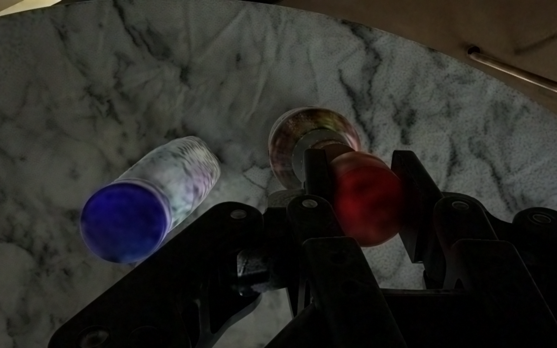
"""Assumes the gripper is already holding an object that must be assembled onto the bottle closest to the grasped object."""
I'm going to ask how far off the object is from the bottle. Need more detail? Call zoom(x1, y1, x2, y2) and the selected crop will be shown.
zoom(280, 110, 430, 260)
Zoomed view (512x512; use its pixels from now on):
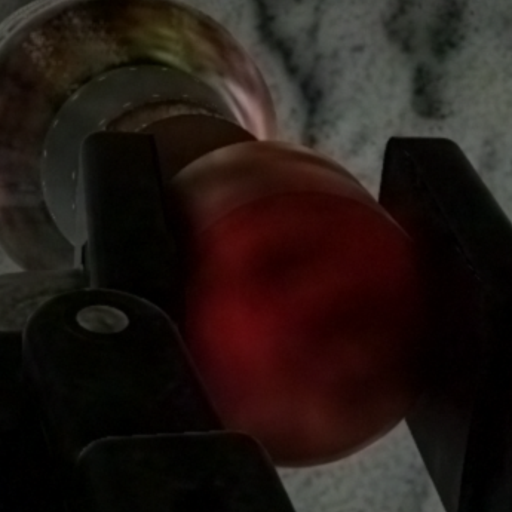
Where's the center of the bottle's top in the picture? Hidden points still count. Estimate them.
(191, 211)
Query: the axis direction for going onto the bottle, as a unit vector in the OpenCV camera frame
[-0.02, -0.13, 0.99]
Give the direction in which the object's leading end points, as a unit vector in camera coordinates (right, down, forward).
[-0.03, -0.23, 0.97]
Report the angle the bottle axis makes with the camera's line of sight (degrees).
10.7
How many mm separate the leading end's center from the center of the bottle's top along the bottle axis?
Can't tell exactly from nearly end-on: probably 0 to 19 mm. A look from the side would settle it.
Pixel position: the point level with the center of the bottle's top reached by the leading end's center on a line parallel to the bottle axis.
(235, 245)
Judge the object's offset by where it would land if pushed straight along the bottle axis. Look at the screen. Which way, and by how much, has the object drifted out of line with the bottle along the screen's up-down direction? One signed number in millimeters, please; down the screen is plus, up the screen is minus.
+4 mm
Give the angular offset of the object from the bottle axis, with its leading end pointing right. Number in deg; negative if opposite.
-0.5
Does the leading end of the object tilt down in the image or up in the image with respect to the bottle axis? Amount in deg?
6.1 degrees up
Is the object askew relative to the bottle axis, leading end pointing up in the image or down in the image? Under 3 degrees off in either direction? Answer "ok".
up
